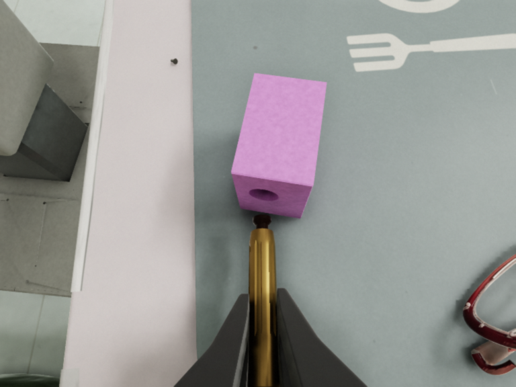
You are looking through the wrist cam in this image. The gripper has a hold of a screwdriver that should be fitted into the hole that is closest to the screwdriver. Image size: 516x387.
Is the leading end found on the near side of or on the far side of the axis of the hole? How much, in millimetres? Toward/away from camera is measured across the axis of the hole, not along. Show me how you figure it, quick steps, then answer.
Leading end at (262, 218), hole at (263, 195)
Gap along the axis ≈ 8.7 mm
Pushed straight in, it lands at (265, 199)
Its miss has a component of 3.7 px to the far side
Scale that way ≈ 0.79 px/mm
Offset = 3.7 / 0.79 = 4.7 mm
=> 4.7 mm to the far side
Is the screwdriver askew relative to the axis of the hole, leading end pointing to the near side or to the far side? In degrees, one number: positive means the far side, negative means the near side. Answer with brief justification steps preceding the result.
If it were straight, the screwdriver would be seen about 74° from end-on
It's seen about 63° from end-on
Its tail end leans 74 - 63 = 11° to the near side, so its leading end points to the far side
=> 11
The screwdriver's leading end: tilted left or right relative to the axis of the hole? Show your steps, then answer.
Leading end at (262, 218)
50 mm back along its center line: (263, 349)
If it were straight, that would be at (238, 346)
The difference has a component of 24.2 px right
At about 2.82 px/mm, that's 24.2 / 2.82 = 8.6 mm
Its tail end leans asin(8.6 / 50) = 10° that way, so its leading end points left
=> left
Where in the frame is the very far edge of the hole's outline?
(262, 200)
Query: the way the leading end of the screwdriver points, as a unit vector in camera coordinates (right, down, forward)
[0.00, -0.85, 0.52]
